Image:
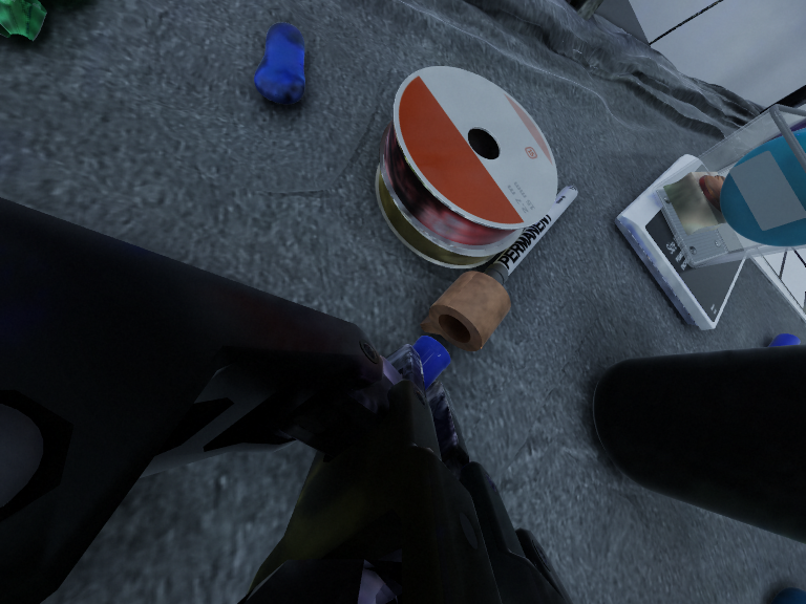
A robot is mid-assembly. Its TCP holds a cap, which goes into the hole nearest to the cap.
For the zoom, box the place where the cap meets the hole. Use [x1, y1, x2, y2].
[390, 290, 500, 400]
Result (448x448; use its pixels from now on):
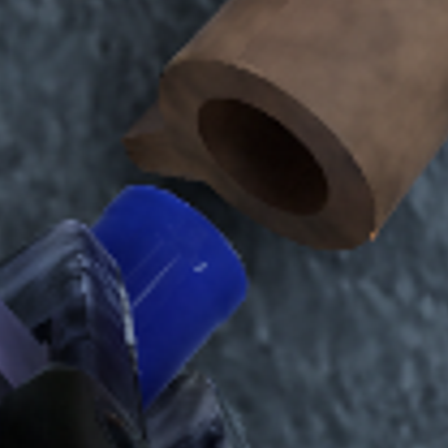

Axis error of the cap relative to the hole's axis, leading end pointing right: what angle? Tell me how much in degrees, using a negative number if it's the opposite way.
1

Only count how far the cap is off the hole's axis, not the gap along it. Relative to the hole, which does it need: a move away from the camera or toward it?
away

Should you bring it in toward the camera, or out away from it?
Out away from it

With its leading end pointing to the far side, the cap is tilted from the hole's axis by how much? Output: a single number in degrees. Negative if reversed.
0

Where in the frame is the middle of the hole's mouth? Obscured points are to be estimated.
[260, 157]

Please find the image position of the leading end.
[186, 239]

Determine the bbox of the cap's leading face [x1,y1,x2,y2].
[124, 179, 252, 298]

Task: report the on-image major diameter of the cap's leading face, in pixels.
163

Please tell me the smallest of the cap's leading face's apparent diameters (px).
62

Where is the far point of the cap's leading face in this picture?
[167, 262]

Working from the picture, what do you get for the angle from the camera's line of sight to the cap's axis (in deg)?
67

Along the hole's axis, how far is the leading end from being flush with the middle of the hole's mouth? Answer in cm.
1.45 cm

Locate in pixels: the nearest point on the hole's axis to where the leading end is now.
[184, 246]

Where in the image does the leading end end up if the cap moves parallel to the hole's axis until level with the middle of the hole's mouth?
[262, 149]

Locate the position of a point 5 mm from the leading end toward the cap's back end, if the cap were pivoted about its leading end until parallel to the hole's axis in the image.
[157, 273]
